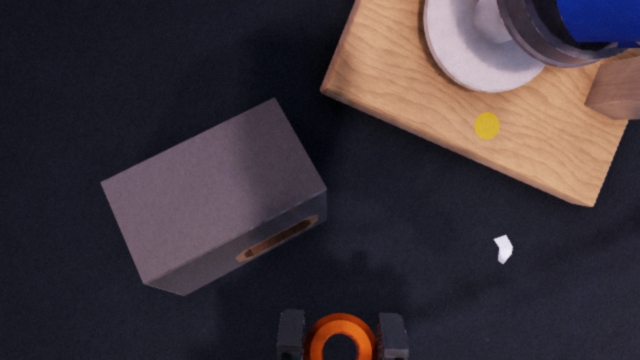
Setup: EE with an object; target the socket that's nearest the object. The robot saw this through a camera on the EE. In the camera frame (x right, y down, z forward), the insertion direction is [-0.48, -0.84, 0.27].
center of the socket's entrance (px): x=278, y=238
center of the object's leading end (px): x=322, y=318
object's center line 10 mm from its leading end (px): x=336, y=344
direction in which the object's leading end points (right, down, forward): [-0.47, -0.84, 0.27]
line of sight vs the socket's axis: 78 degrees
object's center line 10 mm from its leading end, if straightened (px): x=336, y=344
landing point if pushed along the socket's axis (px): x=279, y=236
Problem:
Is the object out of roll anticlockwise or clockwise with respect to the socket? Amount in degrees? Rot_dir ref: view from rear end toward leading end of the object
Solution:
clockwise, 2 degrees
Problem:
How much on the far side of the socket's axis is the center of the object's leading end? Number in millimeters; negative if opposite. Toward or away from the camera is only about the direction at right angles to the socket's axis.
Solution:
-2.5
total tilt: 0 degrees
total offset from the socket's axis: 2.7 mm
